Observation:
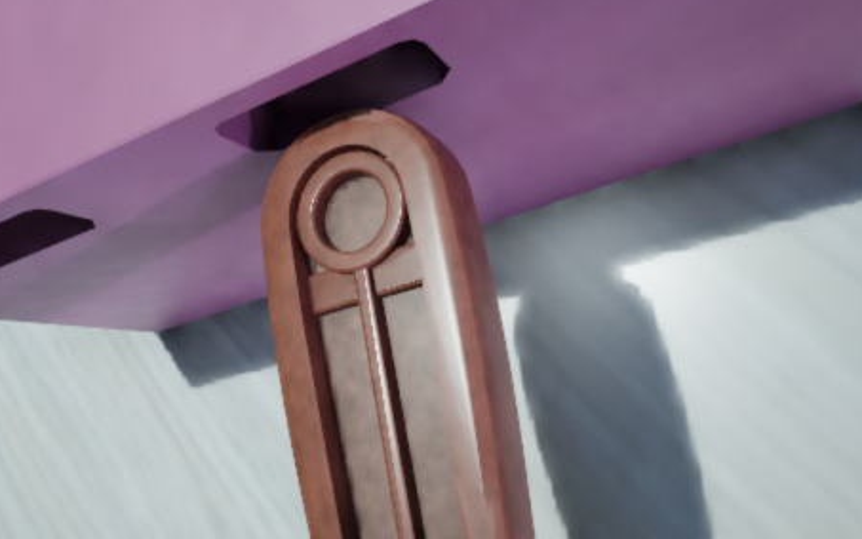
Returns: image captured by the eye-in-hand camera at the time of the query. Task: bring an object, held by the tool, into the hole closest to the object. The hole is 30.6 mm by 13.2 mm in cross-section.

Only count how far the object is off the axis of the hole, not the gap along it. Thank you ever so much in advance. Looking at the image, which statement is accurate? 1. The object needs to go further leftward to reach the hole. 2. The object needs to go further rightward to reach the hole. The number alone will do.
1
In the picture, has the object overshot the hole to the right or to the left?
It has overshot to the right.
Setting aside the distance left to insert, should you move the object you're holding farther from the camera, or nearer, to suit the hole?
Nearer
